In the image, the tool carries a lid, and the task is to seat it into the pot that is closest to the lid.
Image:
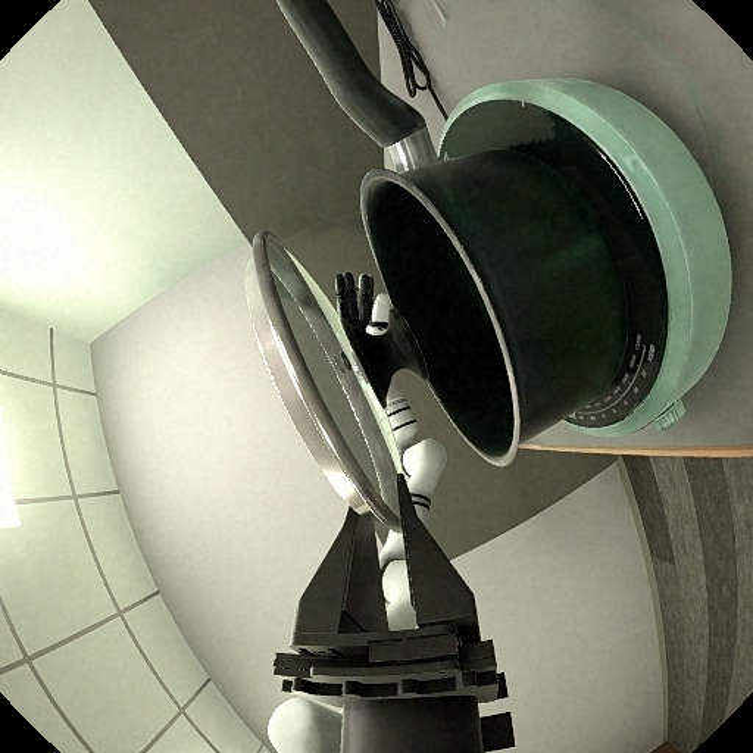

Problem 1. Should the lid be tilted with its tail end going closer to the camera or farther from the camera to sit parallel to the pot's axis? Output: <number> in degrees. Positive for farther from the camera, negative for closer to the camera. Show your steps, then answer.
If it were straight, the lid would be seen about 80° from end-on
It's seen about 83° from end-on
Its tail end leans 83 - 80 = 3° farther from the camera, so its leading end points closer to the camera
Answer: -3
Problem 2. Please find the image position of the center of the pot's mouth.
(429, 324)
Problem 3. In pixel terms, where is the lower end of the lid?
(414, 341)
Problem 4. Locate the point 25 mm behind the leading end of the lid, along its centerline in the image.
(377, 359)
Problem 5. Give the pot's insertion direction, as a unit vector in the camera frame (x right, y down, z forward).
[0.91, -0.41, 0.03]
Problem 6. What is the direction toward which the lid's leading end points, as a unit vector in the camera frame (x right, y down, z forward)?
[0.90, -0.43, -0.02]
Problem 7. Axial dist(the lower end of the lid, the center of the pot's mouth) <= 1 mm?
no
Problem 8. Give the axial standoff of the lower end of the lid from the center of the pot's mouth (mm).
11.8
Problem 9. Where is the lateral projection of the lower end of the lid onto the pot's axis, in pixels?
(411, 332)
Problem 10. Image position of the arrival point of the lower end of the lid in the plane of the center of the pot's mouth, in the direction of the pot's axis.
(431, 333)
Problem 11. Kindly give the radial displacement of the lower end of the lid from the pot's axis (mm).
6.7
